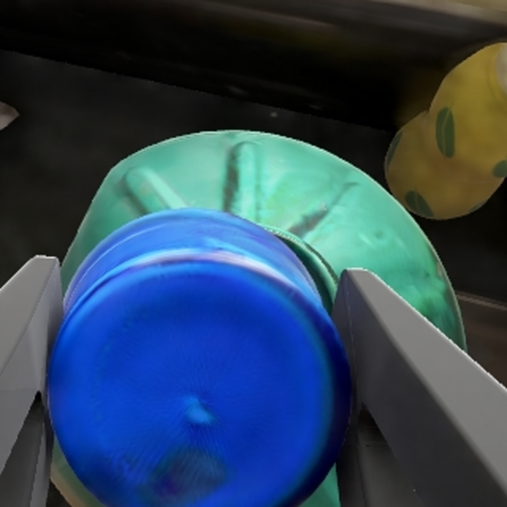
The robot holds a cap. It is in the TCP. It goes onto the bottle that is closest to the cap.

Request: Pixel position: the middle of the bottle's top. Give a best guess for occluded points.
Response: (251, 317)
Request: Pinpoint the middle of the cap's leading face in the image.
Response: (190, 335)
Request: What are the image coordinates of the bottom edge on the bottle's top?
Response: (256, 416)
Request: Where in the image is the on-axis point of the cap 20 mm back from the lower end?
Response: (198, 401)
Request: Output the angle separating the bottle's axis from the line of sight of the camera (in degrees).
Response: 7°
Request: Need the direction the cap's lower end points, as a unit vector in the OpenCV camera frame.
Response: [0.06, -0.10, 0.99]
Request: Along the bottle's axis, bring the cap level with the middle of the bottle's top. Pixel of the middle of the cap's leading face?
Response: (191, 339)
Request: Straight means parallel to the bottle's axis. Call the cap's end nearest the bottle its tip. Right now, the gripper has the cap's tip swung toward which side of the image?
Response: Left
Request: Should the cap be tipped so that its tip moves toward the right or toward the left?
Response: Its tip should move toward the right.
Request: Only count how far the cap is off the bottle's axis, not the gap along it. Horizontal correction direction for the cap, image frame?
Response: right
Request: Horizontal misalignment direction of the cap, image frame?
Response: left
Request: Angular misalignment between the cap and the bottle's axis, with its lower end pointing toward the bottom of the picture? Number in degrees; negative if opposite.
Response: -23
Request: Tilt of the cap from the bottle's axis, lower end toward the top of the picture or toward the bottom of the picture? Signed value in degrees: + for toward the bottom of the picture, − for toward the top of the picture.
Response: -23
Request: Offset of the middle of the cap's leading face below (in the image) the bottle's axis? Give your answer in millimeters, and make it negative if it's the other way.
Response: 3.1
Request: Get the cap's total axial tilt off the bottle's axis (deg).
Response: 23°
